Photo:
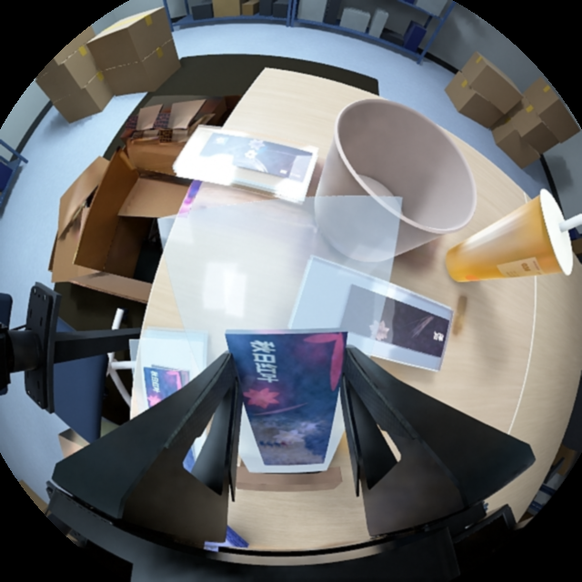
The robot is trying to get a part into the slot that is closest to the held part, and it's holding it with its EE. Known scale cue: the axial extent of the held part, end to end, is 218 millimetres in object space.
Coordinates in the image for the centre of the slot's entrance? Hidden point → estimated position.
(286, 472)
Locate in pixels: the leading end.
(288, 472)
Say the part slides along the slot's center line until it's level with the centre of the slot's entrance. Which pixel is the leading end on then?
(286, 477)
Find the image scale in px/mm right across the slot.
1.0
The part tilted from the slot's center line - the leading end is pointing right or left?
Right
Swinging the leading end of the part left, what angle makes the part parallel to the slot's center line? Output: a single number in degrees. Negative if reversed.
6
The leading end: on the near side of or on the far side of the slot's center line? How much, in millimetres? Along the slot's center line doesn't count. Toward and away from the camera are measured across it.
5.4 mm to the near side
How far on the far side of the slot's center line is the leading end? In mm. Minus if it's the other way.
-5.4
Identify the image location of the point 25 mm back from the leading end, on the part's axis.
(287, 464)
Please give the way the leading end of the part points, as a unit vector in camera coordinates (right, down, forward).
[0.00, 0.89, 0.45]
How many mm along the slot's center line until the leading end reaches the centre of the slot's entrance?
Can't tell exactly from this far: about 0 to 22 mm. A closer look would settle it.
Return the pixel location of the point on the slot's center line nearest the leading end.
(287, 467)
